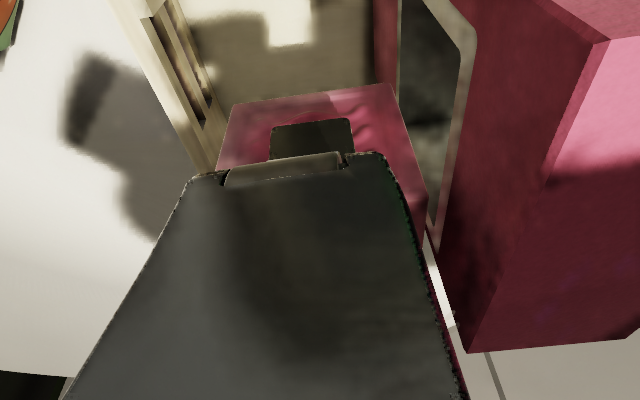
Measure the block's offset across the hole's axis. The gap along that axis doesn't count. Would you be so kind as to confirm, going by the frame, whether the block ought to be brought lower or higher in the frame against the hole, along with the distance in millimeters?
Higher, 28.1 mm
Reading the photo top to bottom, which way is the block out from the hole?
Toward the bottom
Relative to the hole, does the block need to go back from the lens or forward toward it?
Forward toward the lens, 4.7 mm.
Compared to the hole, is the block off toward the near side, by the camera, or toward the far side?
Toward the far side, 4.7 mm.
